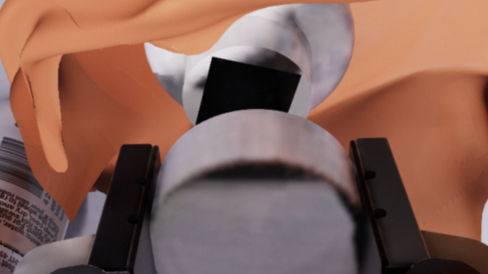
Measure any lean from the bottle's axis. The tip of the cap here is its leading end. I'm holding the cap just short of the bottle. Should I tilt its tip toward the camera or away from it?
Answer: Toward the camera.
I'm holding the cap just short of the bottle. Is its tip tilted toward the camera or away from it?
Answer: Away from the camera.
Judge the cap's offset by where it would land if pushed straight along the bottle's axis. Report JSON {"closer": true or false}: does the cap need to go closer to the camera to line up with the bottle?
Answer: {"closer": false}
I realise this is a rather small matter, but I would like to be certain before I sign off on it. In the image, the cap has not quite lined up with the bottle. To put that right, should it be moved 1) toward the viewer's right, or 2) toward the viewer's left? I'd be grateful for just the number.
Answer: 2
